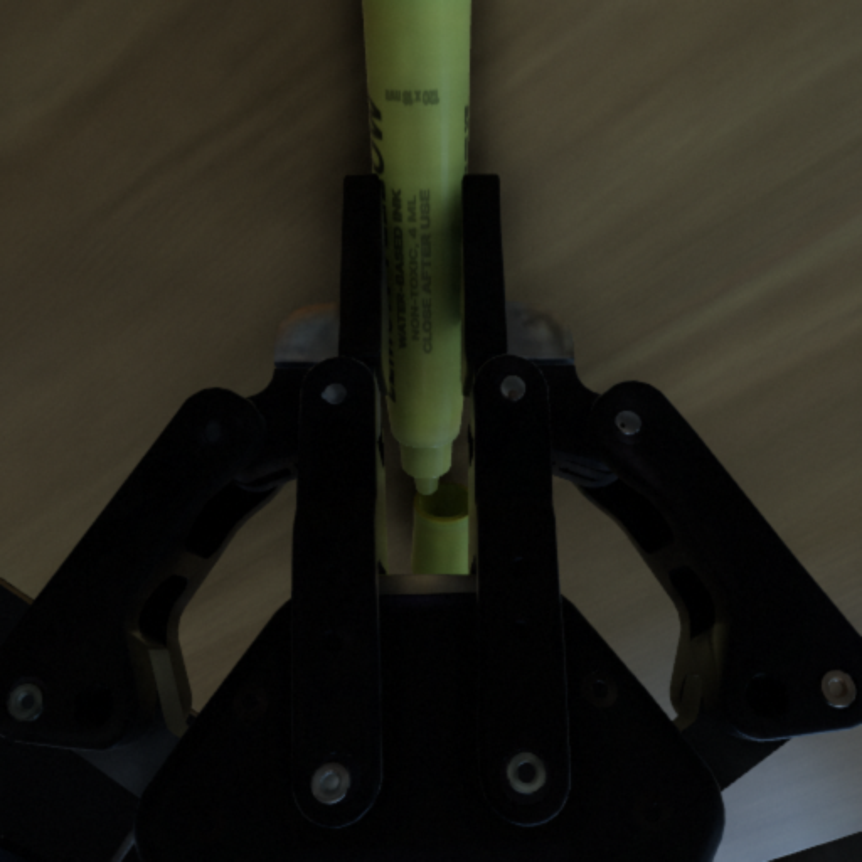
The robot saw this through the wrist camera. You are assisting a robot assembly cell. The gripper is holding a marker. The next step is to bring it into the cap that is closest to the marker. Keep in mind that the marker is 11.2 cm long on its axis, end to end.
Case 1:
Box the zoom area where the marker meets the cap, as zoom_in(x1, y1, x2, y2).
zoom_in(350, 390, 540, 580)
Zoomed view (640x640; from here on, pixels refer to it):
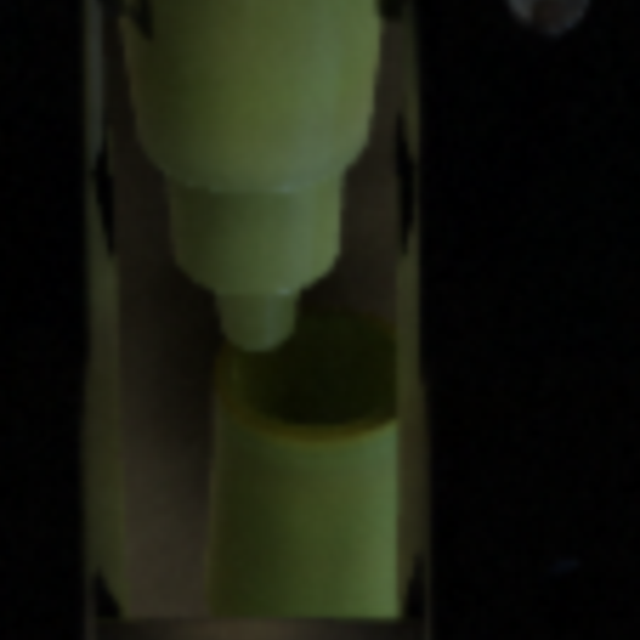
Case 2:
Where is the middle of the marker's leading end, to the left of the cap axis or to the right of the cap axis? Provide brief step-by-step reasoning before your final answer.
Leading end at x=258, y=349, cap at x=319, y=369
Gap along the axis ≈ 2.1 mm
Pushed straight in, it lands at x=259, y=372
Its miss has a component of 60.5 px left
Scale that way ≈ 13.54 px/mm
Offset = 60.5 / 13.54 = 4.5 mm
So: Left
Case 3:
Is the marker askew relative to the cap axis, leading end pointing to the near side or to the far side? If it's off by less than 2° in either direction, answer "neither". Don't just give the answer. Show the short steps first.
If it were straight, the marker would be seen about 51° from end-on
It's seen about 52° from end-on
Its rear end leans 52 - 51 = 1° to the far side, so its leading end points to the near side
So: neither
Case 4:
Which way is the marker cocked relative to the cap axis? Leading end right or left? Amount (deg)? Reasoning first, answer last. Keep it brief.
Leading end at x=258, y=349
20 mm back along its center line: x=253, y=120
If it were straight, that would be at x=250, y=122
The difference has a component of 2.8 px right
At about 14.52 px/mm, that's 2.8 / 14.52 = 0.2 mm
Its rear end leans asin(0.2 / 20) = 1° that way, so its leading end points left
So: Left, 1°
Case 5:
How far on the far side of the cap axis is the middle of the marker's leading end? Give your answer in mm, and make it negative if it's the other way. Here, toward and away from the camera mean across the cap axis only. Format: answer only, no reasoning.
-0.2
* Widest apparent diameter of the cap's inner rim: 173 px
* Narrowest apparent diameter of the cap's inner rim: 110 px
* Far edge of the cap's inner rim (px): x=317, y=315
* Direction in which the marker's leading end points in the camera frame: [0.01, 0.84, 0.55]
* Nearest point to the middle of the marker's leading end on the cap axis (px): x=319, y=346
